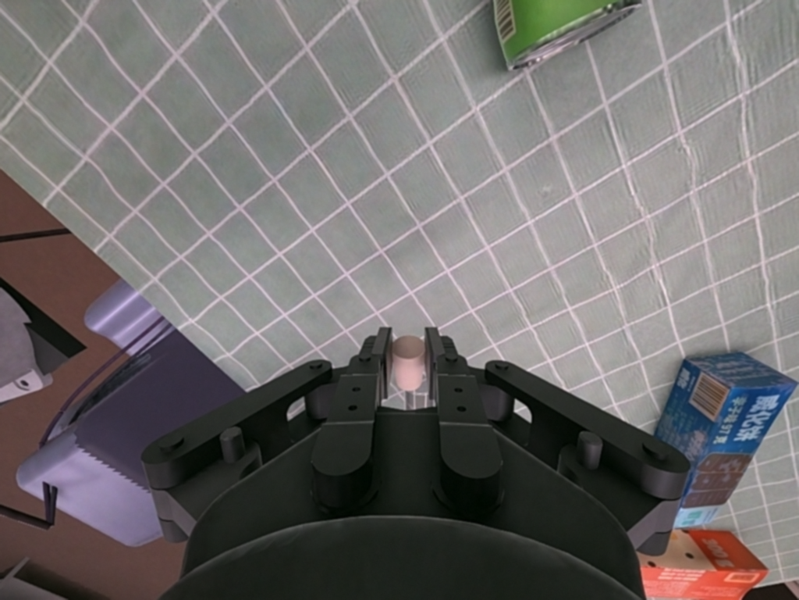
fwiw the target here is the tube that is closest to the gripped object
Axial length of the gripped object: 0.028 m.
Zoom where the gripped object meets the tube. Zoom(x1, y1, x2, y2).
zoom(350, 310, 450, 410)
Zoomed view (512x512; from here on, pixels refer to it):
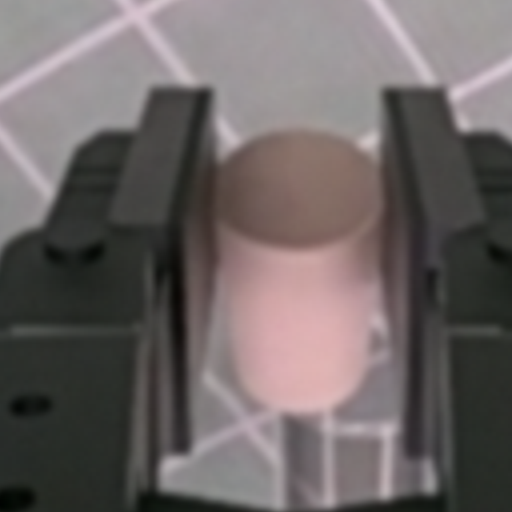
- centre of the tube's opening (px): (357, 368)
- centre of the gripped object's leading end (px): (300, 361)
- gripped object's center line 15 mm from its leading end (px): (299, 270)
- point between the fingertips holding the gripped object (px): (298, 197)
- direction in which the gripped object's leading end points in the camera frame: [0.03, 0.83, 0.56]
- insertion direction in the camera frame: [0.02, 0.90, 0.44]
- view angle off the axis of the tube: 48°
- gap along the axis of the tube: 0.002 m
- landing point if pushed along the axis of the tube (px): (300, 372)
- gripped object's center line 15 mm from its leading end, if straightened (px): (299, 257)
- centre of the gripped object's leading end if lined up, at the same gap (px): (357, 357)
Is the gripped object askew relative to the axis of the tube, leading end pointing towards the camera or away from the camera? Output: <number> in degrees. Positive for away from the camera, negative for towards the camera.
8
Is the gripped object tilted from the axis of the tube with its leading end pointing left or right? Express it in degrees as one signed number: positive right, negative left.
0
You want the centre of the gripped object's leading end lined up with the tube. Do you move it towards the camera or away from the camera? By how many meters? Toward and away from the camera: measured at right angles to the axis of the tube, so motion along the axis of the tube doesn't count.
0.001 m away
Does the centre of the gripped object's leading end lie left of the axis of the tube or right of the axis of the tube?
left
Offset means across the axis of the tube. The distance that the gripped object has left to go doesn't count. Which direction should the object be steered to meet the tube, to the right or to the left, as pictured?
It should be steered to the right.
